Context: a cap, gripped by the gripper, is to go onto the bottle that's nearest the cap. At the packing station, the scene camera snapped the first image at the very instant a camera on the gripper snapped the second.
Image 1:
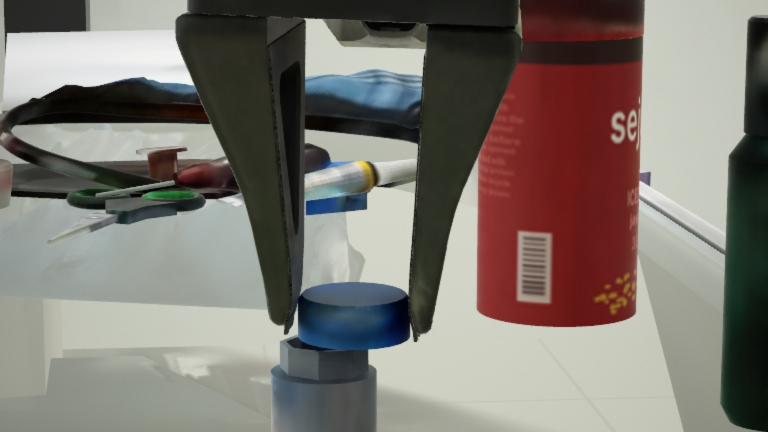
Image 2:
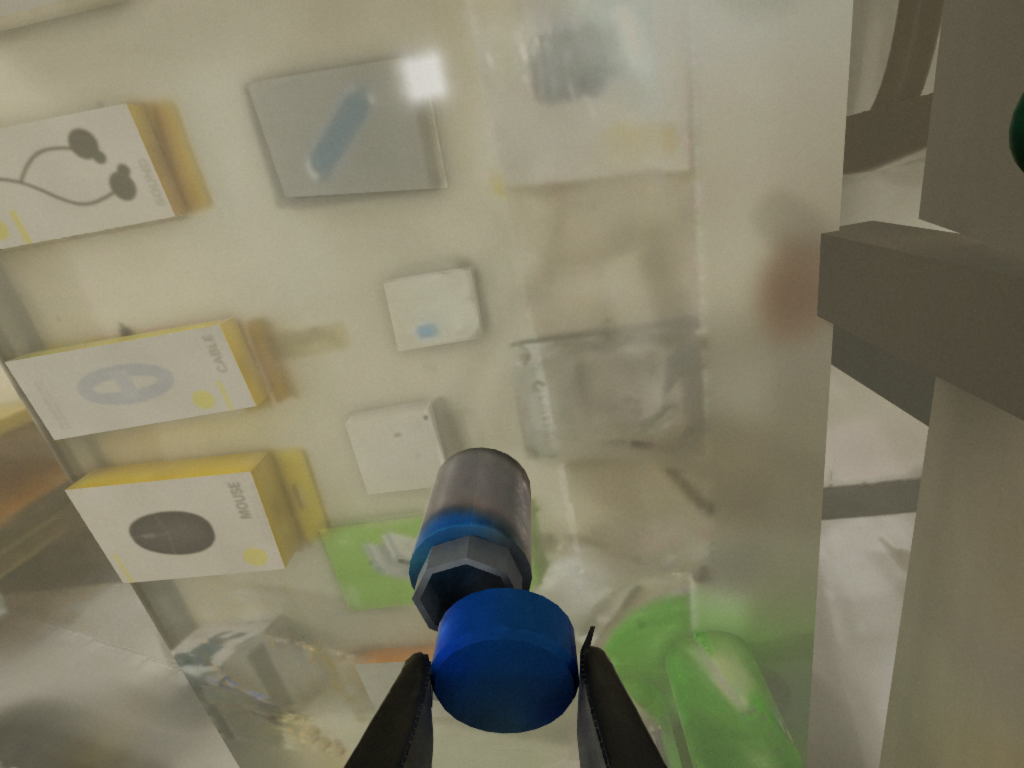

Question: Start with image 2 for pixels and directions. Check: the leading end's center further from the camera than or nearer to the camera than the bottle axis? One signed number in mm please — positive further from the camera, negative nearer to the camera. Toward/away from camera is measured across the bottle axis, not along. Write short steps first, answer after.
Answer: Image 2: leading end at [506, 639], bottle at [466, 601]
Image 1: leading end at [354, 335], bottle at [323, 341]
Let g be the gap along the axis, d the offset away from image 2's camera, and s the offset to the right in image 2
s ≈ 8.1 mm
In image 2 it looks 5.6 mm out along the axis: 0.72 g + 0.69 d - 0.04 s = 5.6
In image 1 it looks 1.4 mm out along the axis: 0.97 g - 0.23 d - 0.04 s = 1.4
Solving: g = 3.1 mm, d = 5.4 mm
So: 5.4
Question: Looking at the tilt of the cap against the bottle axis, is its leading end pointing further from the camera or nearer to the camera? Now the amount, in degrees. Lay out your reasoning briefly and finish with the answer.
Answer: If it were straight, the cap would be seen about 49° from end-on
It's seen about 50° from end-on
Its tail end leans 50 - 49 = 1° further from the camera, so its leading end points nearer to the camera
So: 1 degree nearer
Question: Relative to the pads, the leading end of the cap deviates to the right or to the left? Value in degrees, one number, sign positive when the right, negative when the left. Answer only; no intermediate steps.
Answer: 0
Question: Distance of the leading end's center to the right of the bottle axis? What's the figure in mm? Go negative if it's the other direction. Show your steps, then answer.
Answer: Leading end at [506, 639], bottle at [466, 601]
Gap along the axis ≈ 3.1 mm
Pushed straight on, it lands at [506, 626]
Its miss has a component of 42.3 px to the right
Scale that way ≈ 5.21 px/mm
Offset = 42.3 / 5.21 = 8.1 mm
So: 8.1
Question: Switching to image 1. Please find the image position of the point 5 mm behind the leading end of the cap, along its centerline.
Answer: [354, 314]
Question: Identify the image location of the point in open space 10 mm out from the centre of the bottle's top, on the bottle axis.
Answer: [323, 299]
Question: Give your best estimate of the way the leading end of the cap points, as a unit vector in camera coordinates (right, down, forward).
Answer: [-0.01, 0.98, 0.19]
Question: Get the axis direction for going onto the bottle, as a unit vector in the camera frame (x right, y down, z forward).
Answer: [0.00, 0.99, 0.17]
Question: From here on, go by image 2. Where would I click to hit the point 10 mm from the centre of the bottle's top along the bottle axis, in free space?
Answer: [460, 646]
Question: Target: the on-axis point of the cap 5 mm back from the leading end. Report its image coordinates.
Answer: [505, 663]
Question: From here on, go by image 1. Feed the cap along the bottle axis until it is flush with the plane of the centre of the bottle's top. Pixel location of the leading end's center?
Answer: [354, 348]
